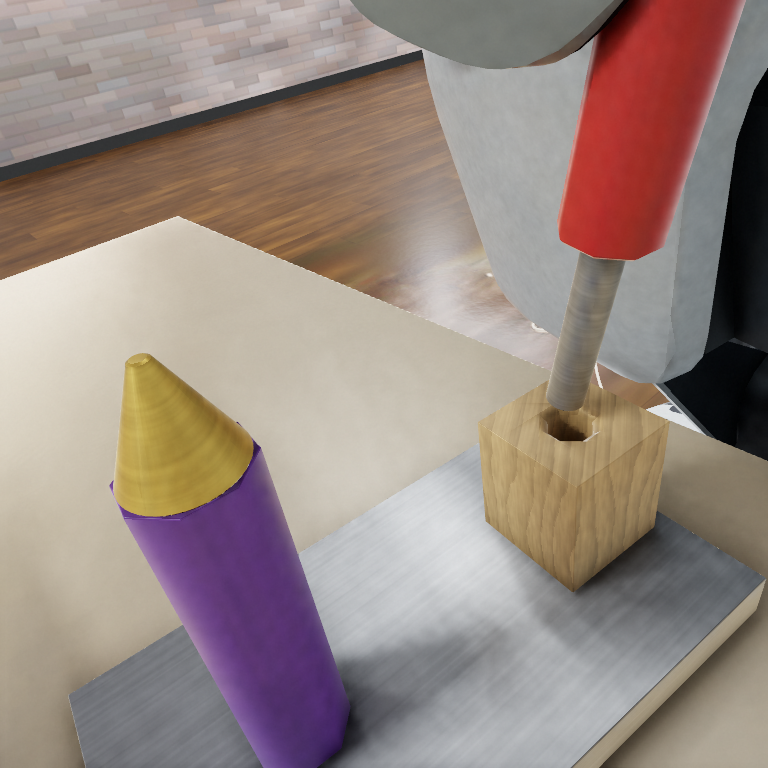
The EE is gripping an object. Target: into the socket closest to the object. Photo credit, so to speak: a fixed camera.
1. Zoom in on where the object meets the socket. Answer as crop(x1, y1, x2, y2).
crop(460, 250, 680, 470)
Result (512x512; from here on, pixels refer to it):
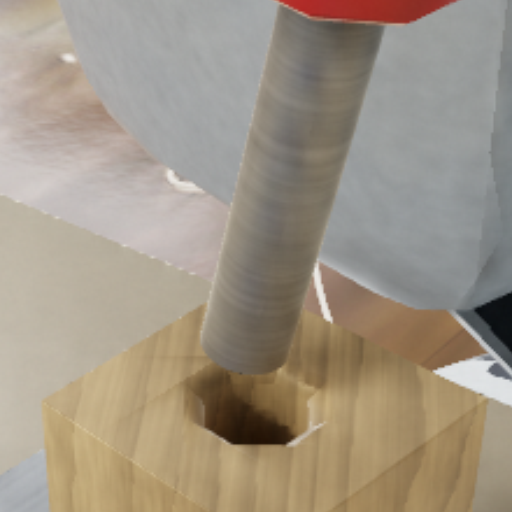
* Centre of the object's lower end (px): (243, 349)
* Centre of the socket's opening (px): (256, 398)
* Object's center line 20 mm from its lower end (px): (287, 180)
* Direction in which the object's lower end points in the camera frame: [0.00, 0.76, 0.65]
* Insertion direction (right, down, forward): [0.15, 0.81, 0.56]
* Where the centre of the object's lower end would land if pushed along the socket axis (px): (242, 389)

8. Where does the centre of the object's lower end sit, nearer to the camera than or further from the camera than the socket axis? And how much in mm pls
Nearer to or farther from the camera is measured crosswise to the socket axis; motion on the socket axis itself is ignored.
1.4 mm further

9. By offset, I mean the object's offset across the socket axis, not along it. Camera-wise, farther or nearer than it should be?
Farther

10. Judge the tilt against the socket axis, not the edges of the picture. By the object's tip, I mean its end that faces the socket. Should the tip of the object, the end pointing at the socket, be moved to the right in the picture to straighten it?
Yes

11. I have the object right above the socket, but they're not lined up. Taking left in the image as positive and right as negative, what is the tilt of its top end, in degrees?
-10°

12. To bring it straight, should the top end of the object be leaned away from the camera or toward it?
Lean it 4 degrees away from the camera.
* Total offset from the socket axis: 1.9 mm
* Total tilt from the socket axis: 11 degrees
